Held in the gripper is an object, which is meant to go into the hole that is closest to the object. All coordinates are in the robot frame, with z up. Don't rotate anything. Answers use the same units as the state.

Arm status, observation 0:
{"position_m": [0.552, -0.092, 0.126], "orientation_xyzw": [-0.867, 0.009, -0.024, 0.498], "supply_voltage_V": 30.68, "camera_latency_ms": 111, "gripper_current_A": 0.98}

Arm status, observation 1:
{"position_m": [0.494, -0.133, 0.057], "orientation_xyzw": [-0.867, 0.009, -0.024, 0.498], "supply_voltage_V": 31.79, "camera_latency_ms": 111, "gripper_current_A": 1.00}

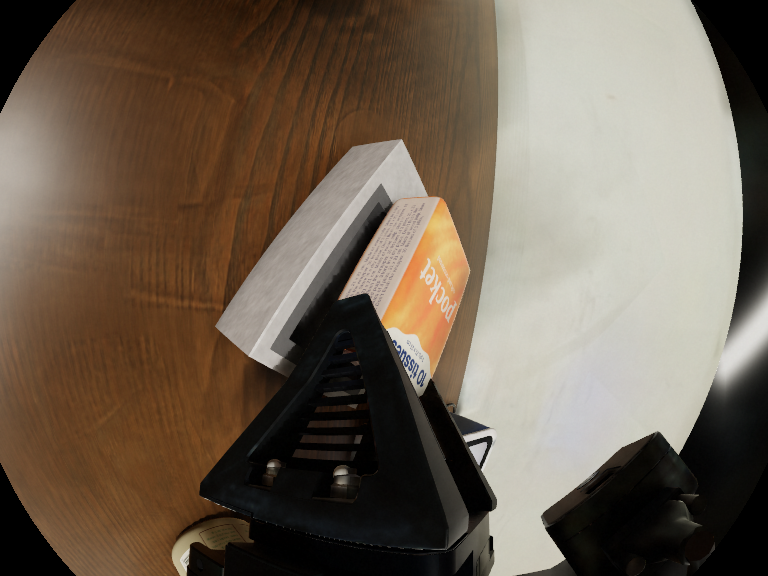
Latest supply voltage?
31.79 V
